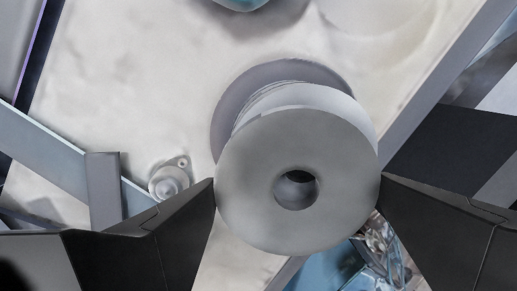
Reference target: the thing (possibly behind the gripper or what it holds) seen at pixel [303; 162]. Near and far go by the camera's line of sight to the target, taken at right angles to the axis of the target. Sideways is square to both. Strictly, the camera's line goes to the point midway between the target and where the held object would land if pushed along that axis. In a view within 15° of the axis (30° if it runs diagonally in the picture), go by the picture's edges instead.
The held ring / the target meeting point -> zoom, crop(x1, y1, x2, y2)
crop(130, 1, 420, 291)
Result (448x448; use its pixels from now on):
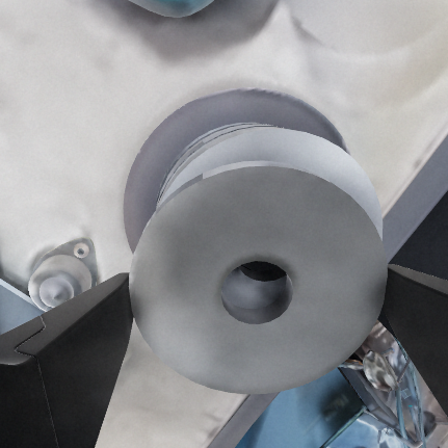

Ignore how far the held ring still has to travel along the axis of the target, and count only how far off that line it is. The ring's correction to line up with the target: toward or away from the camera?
Toward

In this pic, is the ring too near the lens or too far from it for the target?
Too far

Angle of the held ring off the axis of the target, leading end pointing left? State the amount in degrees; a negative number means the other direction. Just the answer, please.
-5

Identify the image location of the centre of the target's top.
(268, 250)

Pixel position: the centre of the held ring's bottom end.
(253, 280)

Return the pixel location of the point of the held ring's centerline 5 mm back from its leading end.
(255, 288)

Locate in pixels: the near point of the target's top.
(209, 146)

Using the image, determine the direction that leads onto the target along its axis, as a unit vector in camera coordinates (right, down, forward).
[-0.08, -0.31, 0.95]

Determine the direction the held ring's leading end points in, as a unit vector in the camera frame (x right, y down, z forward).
[0.01, -0.33, 0.94]

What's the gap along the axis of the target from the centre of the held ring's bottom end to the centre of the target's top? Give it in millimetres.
4.1 mm

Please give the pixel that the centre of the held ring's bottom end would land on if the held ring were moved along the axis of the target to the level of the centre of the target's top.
(250, 274)

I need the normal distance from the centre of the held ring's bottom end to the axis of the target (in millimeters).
9.8 mm
